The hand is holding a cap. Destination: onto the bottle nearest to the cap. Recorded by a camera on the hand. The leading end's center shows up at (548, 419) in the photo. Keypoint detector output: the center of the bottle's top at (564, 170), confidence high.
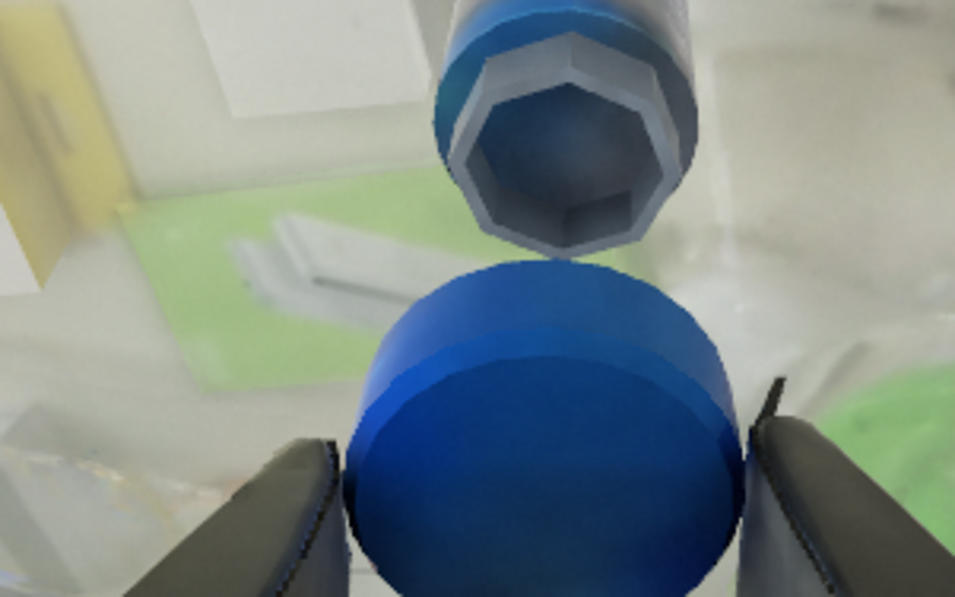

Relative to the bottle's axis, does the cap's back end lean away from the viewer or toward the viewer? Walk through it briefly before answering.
If it were straight, the cap would be seen about 45° from end-on
It's seen about 37° from end-on
Its back end leans 45 - 37 = 8° toward the viewer, so its leading end points away from the viewer
So: toward
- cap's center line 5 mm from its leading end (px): (547, 464)
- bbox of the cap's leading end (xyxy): [360, 258, 732, 558]
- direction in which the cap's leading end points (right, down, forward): [-0.06, -0.51, 0.86]
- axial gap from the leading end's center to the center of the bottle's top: 31.5 mm
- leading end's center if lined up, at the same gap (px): (550, 421)
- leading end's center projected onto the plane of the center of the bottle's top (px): (562, 168)
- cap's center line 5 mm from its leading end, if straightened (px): (546, 472)
